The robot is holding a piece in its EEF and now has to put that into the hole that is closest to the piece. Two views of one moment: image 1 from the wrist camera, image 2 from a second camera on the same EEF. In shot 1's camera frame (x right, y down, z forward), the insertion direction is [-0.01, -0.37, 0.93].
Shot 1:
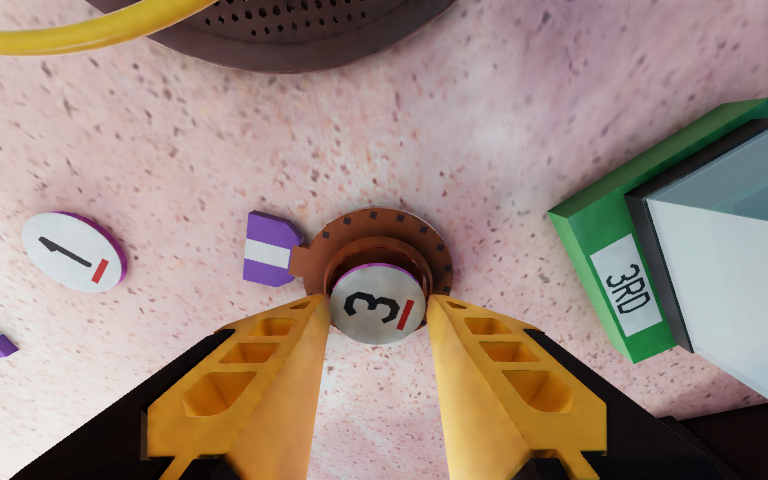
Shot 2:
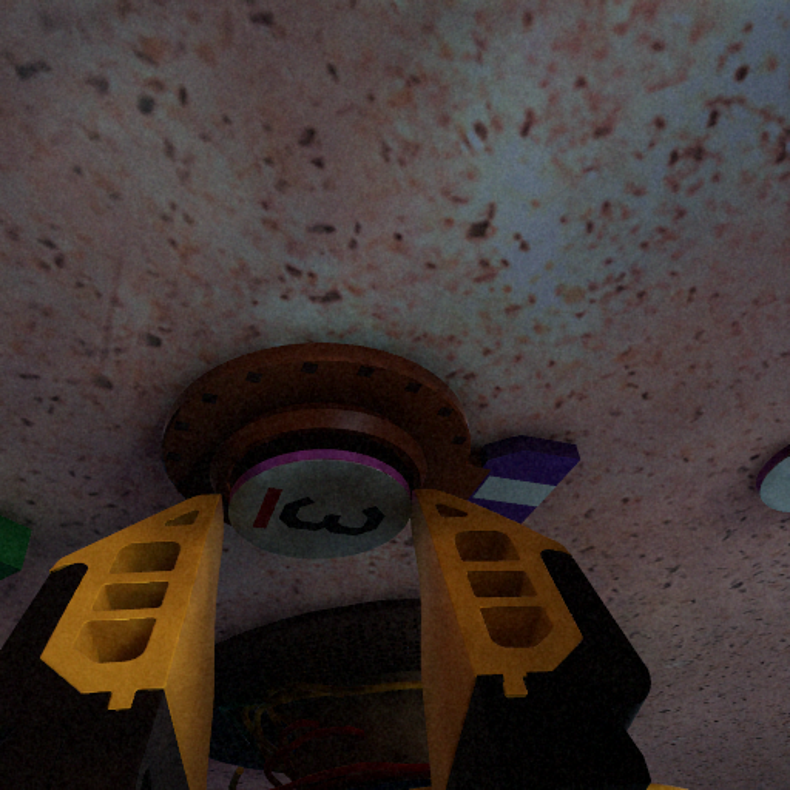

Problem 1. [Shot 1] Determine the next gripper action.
Move the piece 2.8 mm closer to the camera. Then slide it straight in.

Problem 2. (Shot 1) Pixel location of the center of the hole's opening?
(378, 291)

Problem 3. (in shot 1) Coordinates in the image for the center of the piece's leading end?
(377, 303)

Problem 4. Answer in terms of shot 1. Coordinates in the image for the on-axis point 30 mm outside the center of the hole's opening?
(376, 345)

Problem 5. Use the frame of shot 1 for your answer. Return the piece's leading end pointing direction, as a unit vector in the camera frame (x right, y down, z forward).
[-0.02, -0.37, 0.93]

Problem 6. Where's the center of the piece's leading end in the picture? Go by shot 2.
(321, 501)

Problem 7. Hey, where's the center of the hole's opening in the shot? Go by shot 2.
(320, 490)

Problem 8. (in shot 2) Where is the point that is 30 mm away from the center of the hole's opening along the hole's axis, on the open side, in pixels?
(322, 613)

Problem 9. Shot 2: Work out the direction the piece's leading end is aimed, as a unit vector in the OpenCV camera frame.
[-0.07, -0.76, 0.65]

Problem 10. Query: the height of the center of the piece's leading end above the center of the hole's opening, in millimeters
4.9

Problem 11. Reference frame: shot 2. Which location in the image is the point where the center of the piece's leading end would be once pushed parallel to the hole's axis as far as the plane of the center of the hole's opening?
(320, 483)

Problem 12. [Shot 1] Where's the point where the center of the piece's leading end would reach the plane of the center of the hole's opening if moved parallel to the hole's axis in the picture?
(377, 296)

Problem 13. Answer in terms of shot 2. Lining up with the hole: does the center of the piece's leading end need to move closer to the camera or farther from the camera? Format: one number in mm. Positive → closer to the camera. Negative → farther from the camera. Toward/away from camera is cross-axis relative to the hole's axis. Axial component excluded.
-2.8

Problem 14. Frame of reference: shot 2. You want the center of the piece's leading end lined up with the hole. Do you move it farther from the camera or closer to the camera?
Farther

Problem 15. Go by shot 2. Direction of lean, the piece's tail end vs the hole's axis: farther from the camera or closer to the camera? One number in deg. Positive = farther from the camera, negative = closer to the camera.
0
